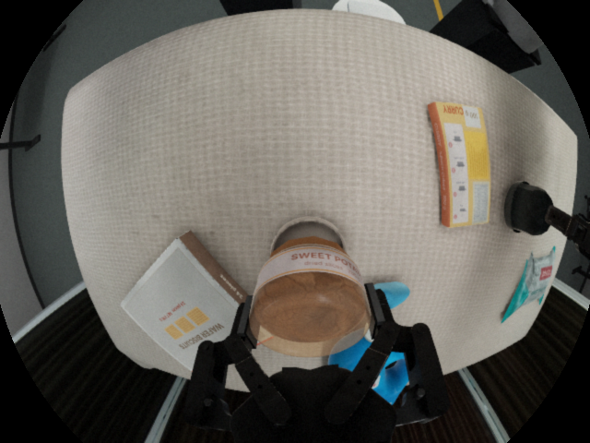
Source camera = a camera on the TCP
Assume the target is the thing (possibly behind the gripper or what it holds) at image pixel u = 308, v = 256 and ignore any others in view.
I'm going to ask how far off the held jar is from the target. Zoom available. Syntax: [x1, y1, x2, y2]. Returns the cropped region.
[210, 180, 410, 380]
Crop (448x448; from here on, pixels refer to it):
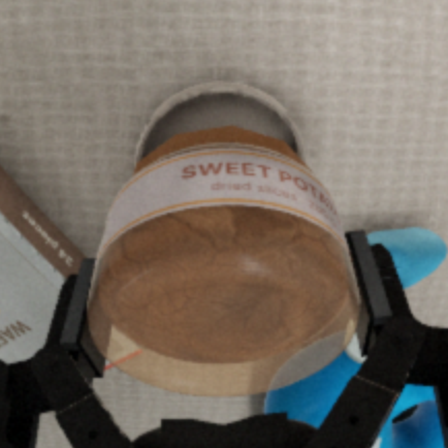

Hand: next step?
Swing the held jar's rear end 13.3 degrees towards the camera, pivoting on its leading end. Shift the held jar 3.3 mm away from the camera. Then push it straight in.
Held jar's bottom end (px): [221, 208]
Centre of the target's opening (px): [220, 171]
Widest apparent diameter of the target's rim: 162 px
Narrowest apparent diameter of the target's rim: 147 px
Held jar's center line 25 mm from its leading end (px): [222, 255]
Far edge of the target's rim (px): [224, 240]
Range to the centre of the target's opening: 22.5 cm
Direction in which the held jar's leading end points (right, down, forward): [0.04, -0.47, 0.88]
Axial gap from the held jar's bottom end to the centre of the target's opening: 42.0 mm
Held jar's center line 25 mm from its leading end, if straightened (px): [223, 242]
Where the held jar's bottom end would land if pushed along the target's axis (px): [219, 165]
